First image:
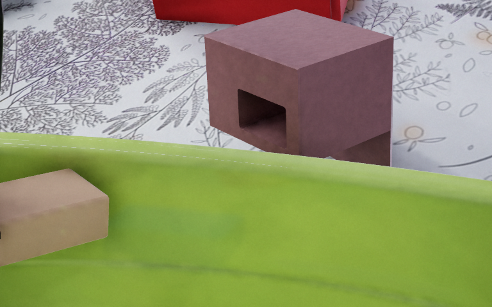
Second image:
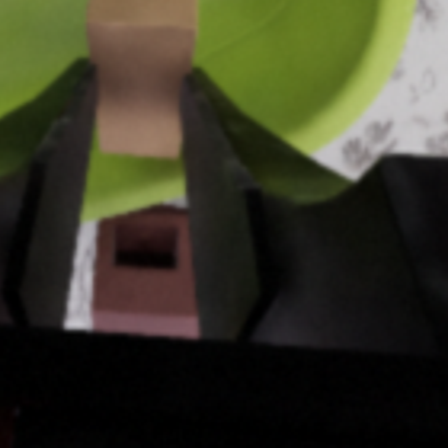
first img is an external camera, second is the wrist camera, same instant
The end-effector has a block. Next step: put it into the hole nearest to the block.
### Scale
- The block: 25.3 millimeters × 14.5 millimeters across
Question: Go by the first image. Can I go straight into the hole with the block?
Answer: No. Tilt the block's back end 6 degrees down in the image and 4 degrees farther from the camera, pivoting on its leading end. Roll it 2 degrees counterclockwise, as seen from its back end. Shift the block 6 mm up in the image. Then push it straight in.
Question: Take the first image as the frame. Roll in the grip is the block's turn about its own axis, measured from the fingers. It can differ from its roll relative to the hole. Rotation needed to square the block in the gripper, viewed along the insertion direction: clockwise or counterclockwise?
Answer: Counterclockwise
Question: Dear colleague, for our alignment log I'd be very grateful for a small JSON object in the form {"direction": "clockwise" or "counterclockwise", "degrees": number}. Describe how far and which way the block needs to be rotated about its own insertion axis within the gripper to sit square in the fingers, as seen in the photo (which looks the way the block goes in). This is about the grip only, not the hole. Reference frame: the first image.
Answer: {"direction": "counterclockwise", "degrees": 2}
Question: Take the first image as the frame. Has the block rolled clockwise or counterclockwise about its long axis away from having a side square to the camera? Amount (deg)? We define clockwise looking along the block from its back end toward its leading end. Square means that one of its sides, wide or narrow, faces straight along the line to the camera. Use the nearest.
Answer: 30 degrees clockwise
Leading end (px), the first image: (89, 201)
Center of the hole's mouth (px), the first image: (261, 118)
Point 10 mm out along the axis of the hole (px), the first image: (240, 125)
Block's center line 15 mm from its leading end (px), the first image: (46, 211)
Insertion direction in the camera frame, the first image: [0.77, -0.30, 0.56]
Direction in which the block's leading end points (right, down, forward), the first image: [0.77, -0.18, 0.61]
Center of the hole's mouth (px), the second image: (145, 245)
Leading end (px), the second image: (140, 134)
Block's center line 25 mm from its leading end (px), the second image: (140, 99)
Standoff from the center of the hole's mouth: 75 mm
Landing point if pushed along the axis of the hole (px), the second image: (138, 232)
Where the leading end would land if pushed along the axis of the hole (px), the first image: (267, 133)
